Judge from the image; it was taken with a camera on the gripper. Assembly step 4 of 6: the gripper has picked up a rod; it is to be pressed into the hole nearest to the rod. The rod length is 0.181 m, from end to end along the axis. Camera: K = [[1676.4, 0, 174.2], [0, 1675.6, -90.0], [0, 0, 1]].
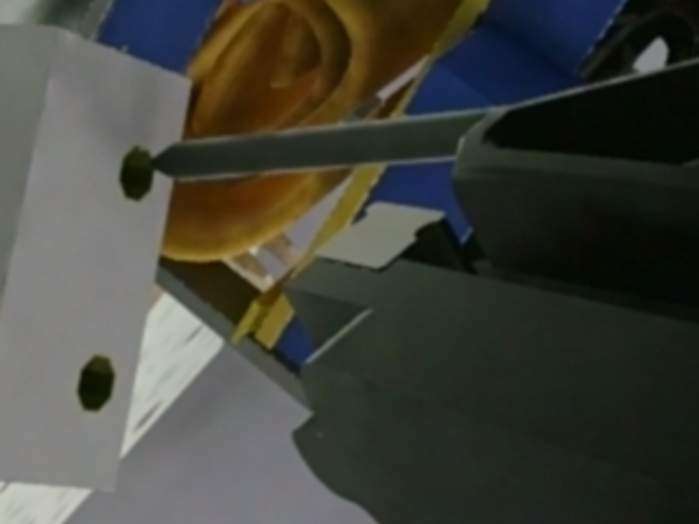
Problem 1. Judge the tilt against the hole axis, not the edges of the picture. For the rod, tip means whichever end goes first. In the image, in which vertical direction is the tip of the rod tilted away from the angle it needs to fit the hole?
Down

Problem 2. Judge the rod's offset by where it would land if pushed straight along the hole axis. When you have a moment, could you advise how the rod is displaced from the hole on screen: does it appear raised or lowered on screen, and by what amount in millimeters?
Raised, 2.1 mm

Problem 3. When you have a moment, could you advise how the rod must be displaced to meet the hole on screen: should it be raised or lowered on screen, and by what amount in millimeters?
Lowered, 2.1 mm

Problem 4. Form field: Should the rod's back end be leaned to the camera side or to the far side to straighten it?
The back end should be leaned 16° to the far side.

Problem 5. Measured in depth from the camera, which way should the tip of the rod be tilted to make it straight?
Toward the camera

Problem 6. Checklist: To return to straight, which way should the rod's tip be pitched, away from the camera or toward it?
The tip should be pitched 16° toward the camera.
